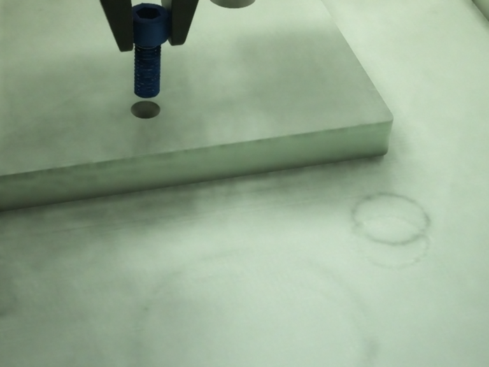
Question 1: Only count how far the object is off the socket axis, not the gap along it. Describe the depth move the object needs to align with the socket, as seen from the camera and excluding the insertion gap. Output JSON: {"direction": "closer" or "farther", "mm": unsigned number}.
{"direction": "closer", "mm": 3.4}

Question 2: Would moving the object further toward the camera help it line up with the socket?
Yes

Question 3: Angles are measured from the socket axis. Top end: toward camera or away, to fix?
toward

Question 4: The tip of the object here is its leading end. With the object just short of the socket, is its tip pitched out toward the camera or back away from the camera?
Out toward the camera

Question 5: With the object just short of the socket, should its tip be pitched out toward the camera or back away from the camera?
Back away from the camera
